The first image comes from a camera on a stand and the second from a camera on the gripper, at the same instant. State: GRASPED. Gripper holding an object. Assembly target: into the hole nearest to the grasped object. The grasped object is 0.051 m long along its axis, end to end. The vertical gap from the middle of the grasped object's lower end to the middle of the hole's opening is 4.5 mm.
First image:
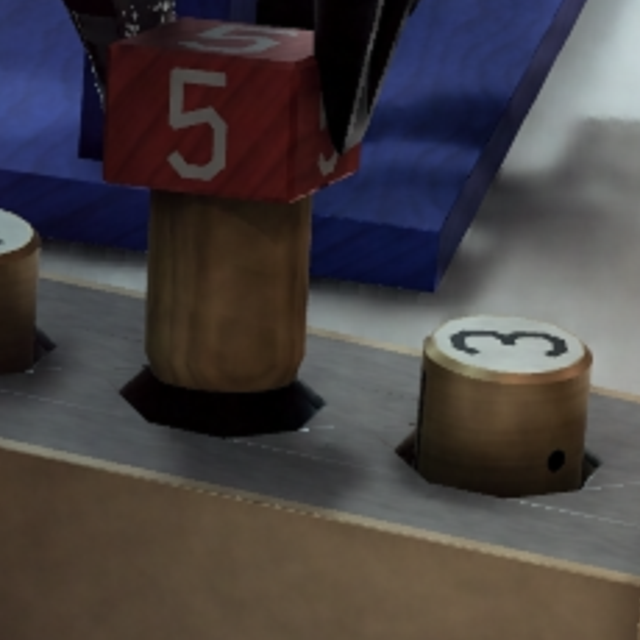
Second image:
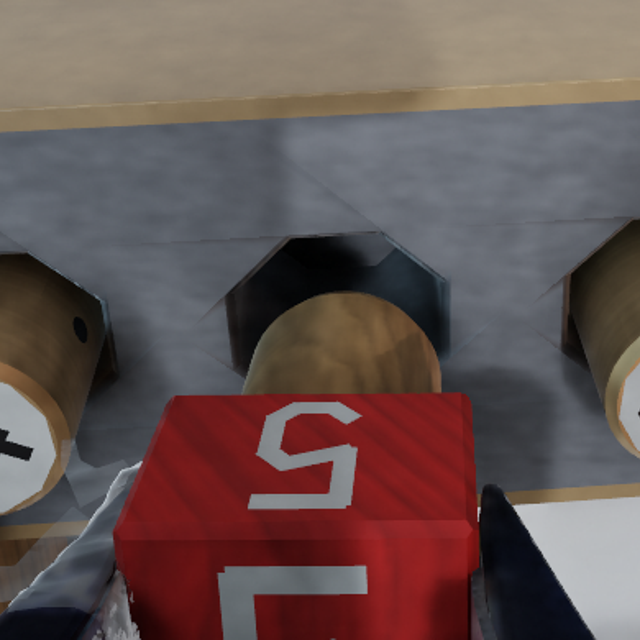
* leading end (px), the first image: [223, 376]
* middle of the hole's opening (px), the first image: [222, 397]
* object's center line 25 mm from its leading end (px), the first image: [230, 212]
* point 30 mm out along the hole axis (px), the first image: [236, 210]
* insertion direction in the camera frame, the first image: [-0.10, 0.92, 0.37]
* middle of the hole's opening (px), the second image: [340, 327]
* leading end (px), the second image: [348, 364]
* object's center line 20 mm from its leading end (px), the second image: [334, 457]
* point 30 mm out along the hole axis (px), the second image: [343, 499]
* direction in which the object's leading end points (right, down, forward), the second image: [0.02, -0.30, 0.95]
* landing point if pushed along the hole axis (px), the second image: [347, 342]
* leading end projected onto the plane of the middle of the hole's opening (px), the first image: [221, 404]
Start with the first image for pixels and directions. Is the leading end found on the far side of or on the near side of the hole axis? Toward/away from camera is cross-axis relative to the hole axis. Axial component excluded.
near side
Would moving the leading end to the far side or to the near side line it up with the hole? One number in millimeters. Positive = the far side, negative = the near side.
2.6
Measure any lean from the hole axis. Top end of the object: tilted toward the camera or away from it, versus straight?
Away
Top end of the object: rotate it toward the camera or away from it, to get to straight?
Toward
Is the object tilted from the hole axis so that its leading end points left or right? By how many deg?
right, 2 degrees
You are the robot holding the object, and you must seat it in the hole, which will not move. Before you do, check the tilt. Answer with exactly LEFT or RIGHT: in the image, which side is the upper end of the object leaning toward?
LEFT
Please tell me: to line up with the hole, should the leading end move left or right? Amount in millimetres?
right, 0.1 mm
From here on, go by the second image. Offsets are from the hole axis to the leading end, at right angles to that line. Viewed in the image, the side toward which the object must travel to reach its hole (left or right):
Left
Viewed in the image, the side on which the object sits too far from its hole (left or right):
Right
